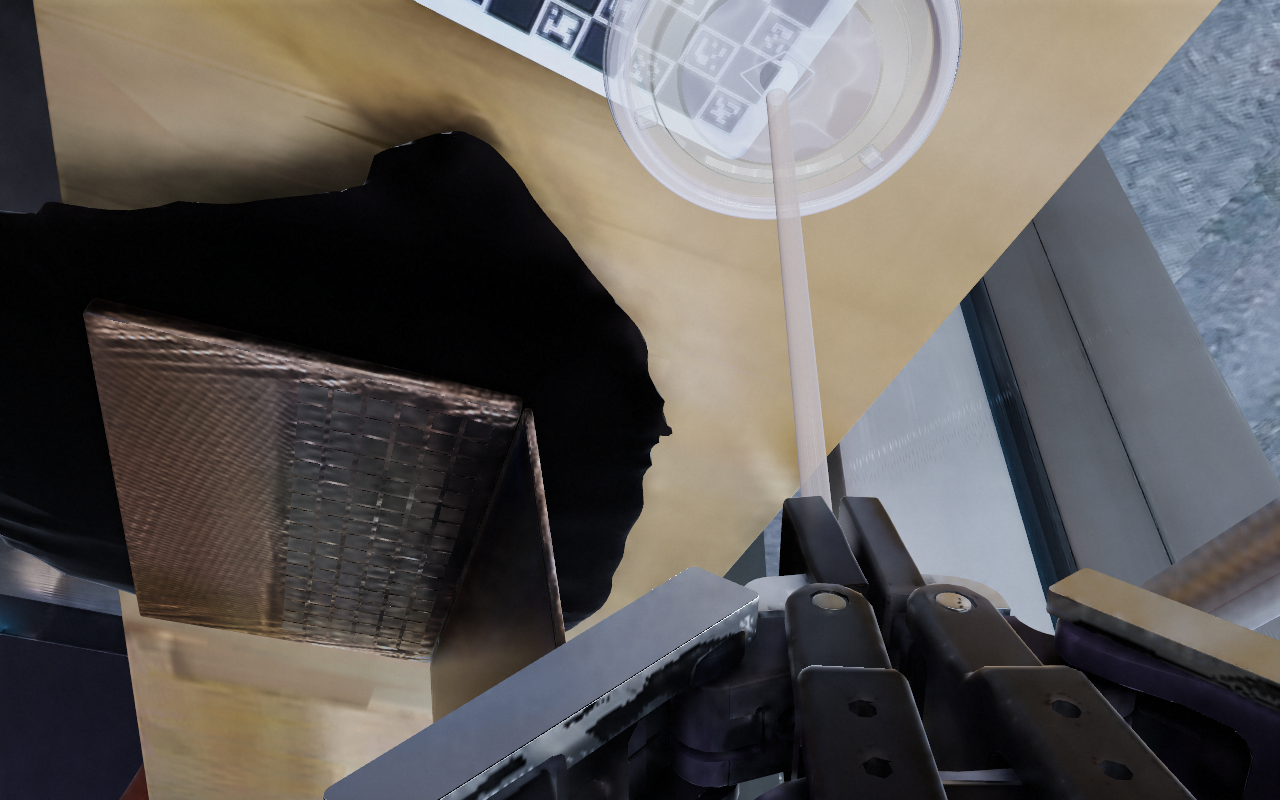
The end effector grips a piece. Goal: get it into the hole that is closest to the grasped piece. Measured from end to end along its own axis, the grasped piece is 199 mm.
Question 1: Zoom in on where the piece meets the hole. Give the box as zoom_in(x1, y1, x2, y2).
zoom_in(700, 30, 880, 210)
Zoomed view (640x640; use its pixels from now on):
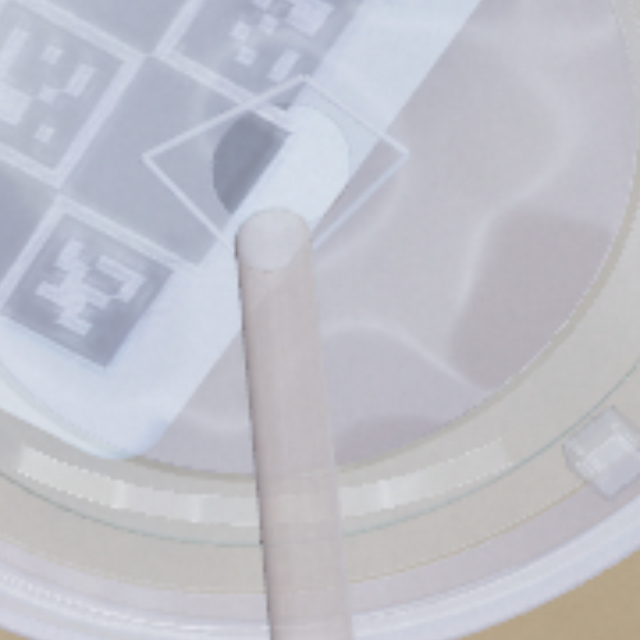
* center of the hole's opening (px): (267, 185)
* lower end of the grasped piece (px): (272, 238)
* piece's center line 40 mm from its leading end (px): (308, 607)
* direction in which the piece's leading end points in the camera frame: [0.02, -0.84, 0.55]
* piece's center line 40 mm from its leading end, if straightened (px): (310, 540)
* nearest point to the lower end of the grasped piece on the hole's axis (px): (278, 272)
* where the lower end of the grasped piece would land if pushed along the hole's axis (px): (261, 151)
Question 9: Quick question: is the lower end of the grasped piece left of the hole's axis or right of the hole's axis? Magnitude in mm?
left, 0.1 mm
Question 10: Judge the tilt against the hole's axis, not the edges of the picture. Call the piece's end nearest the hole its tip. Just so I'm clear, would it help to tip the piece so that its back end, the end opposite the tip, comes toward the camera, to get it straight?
Yes
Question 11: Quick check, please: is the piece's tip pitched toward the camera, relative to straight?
Yes
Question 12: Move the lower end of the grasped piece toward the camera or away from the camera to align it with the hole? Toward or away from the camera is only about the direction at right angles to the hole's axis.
away
